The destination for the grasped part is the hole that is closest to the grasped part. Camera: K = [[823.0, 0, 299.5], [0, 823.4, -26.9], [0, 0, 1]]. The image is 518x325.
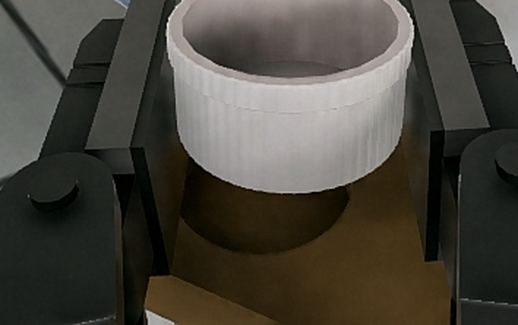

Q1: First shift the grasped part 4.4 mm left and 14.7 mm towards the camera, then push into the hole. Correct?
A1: No. That move goes the wrong way. Tilt the grasped part's rear end 14 deg towards the camera, pivoting on its leading end. Move the grasped part 4.4 mm left and 14.7 mm away from the camera. Then slide it straight in.
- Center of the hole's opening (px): (262, 173)
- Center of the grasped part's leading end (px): (289, 124)
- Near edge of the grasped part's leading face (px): (293, 199)
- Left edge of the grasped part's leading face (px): (178, 126)
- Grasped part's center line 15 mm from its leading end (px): (290, 30)
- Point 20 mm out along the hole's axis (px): (260, 94)
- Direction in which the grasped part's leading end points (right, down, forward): [-0.01, 0.91, 0.42]
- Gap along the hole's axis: 29.4 mm
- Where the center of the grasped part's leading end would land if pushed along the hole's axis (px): (289, 246)
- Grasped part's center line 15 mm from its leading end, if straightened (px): (290, 46)
